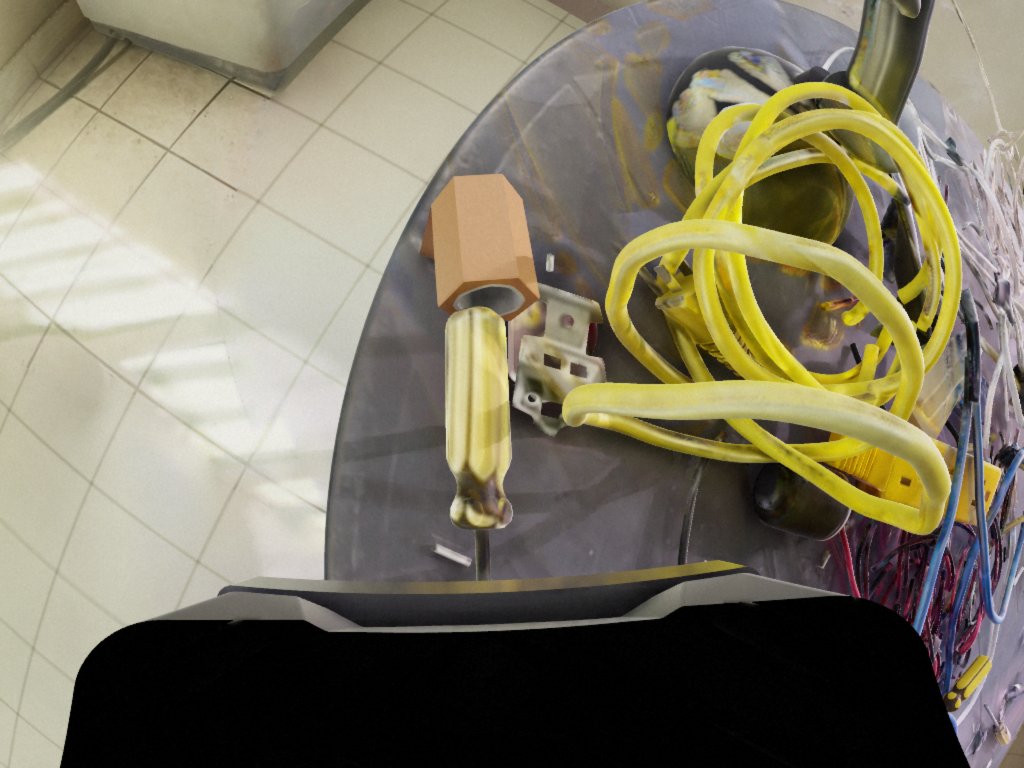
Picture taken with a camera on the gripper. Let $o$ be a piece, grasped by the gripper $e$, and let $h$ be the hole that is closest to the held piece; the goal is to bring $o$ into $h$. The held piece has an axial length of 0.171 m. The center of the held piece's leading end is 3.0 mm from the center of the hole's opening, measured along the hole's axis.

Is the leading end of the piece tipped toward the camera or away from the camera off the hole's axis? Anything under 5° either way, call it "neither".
neither

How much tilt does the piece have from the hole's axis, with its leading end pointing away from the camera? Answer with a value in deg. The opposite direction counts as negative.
-1

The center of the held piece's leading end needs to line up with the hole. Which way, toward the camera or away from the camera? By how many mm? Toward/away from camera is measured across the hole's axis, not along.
0 mm

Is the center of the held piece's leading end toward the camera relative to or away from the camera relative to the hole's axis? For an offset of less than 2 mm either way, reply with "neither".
neither
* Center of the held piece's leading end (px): x=475, y=312
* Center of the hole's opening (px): x=489, y=302
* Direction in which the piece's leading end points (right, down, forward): [-0.05, -0.95, 0.32]
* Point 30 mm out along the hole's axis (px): x=500, y=393
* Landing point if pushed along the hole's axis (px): x=474, y=304
